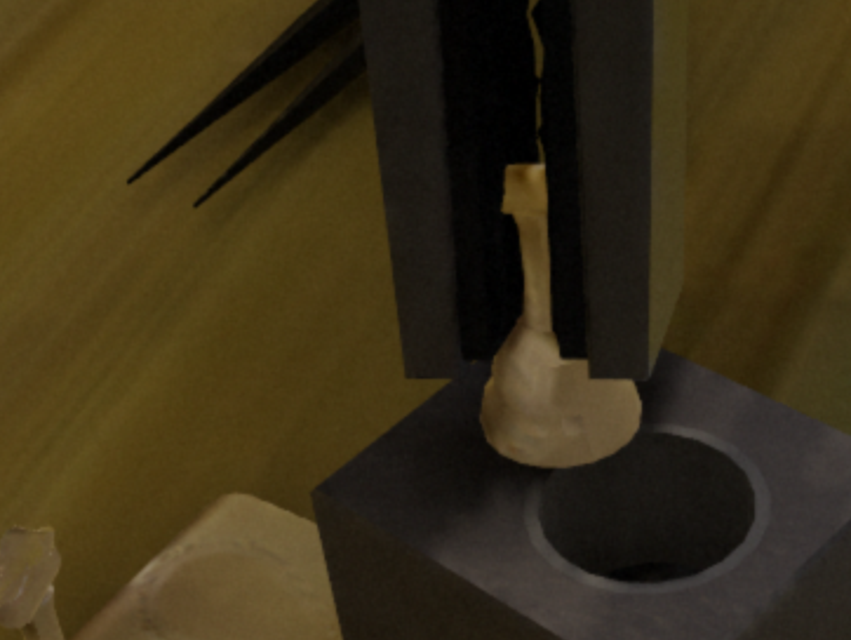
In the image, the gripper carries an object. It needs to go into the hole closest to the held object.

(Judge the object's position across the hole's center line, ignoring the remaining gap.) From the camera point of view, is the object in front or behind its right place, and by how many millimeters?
Behind, 9.3 mm
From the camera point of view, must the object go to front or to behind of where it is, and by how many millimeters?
To front, 9.3 mm
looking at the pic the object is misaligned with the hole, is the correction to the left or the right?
to the right
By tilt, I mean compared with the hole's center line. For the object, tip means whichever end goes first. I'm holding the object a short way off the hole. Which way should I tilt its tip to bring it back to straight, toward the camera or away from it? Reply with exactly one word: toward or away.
away
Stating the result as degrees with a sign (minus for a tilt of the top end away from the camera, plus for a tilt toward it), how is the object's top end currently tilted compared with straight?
-5°
